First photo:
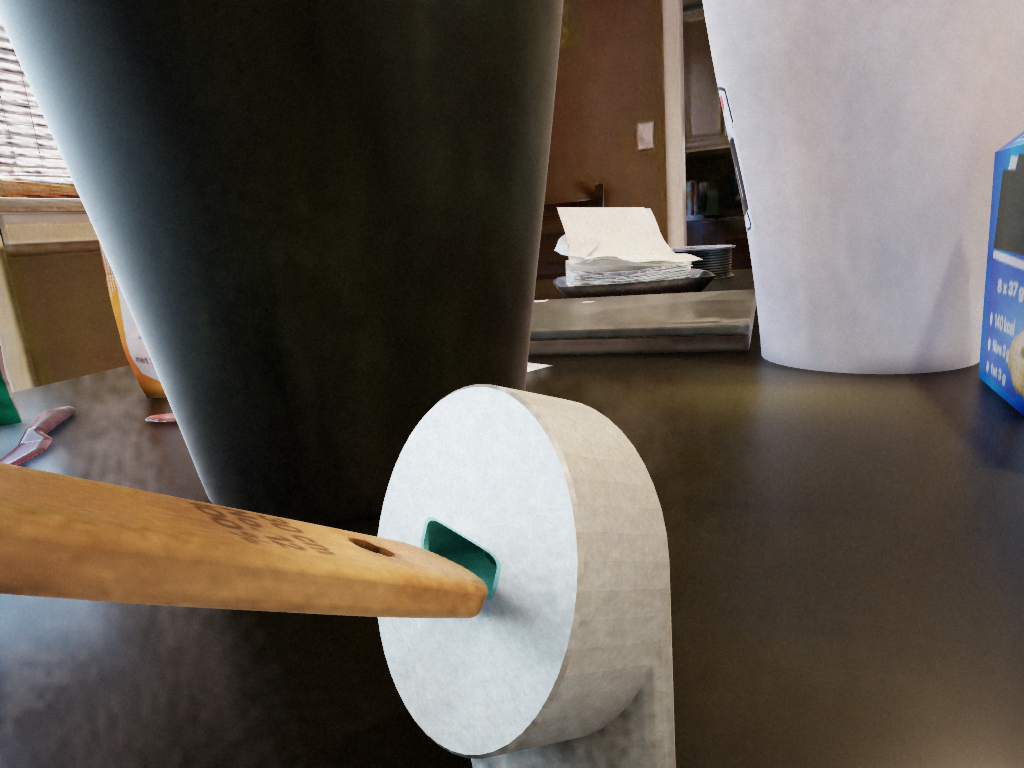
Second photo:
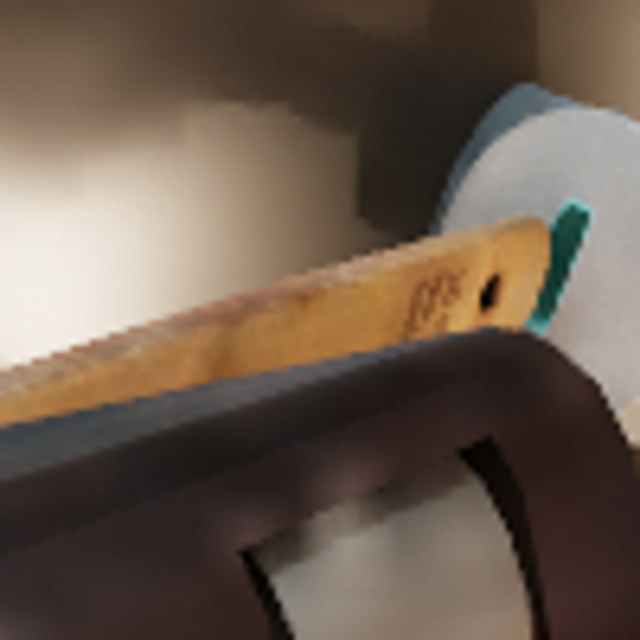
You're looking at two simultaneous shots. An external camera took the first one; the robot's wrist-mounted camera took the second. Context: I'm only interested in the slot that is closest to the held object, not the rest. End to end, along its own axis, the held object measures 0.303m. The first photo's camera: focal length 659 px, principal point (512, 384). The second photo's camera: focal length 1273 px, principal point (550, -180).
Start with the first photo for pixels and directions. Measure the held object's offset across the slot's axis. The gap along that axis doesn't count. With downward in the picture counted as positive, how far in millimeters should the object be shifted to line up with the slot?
-4 mm
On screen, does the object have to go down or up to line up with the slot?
Up
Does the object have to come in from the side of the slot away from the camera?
No
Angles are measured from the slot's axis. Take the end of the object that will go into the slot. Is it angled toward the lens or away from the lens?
Away from the lens
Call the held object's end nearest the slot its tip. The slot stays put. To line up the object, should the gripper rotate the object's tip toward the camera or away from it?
Rotate the tip 19° toward the camera.
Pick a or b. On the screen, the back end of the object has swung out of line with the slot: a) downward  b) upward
b
